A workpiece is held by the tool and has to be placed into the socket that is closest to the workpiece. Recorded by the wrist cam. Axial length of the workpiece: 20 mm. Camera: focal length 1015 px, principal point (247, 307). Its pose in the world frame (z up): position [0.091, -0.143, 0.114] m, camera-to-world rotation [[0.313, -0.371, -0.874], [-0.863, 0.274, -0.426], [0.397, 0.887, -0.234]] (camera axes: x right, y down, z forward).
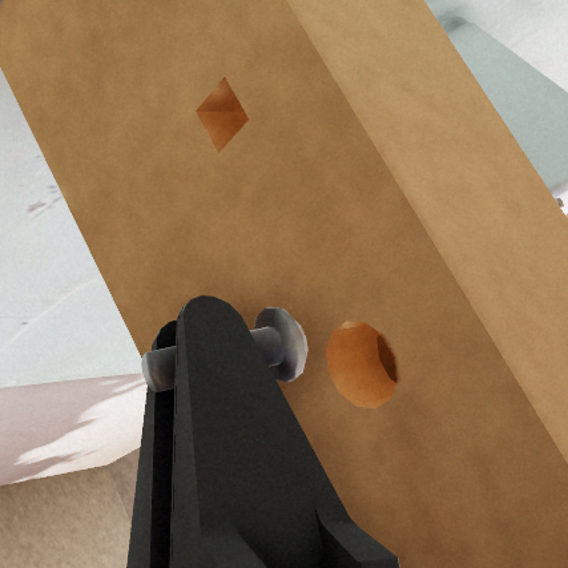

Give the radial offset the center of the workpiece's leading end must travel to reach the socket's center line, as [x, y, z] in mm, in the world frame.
[-1.4, 0.6, 4.8]
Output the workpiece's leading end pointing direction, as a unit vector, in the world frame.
[-0.16, -0.99, 0.06]
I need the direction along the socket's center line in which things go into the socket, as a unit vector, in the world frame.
[-0.36, -0.93, 0.00]
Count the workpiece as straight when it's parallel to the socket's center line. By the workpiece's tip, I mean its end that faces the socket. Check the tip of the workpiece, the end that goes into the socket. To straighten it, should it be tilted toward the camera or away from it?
Away from it
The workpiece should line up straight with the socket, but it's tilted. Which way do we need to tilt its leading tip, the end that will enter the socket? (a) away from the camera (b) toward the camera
a
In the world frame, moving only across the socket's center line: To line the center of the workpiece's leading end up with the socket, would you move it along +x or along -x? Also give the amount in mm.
-x, 1 mm
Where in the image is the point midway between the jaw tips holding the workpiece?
(190, 297)
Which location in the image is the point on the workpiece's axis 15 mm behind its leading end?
(190, 363)
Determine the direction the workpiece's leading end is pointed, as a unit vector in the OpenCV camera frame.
[0.82, -0.16, 0.55]
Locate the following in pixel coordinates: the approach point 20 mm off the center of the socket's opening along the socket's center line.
(259, 391)
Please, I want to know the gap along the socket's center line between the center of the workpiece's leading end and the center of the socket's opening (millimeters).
13 mm
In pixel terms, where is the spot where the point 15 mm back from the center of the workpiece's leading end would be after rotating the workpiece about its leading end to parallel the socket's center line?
(206, 360)
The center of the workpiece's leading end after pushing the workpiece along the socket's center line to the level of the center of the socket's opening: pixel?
(353, 327)
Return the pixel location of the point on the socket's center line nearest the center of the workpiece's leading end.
(300, 380)
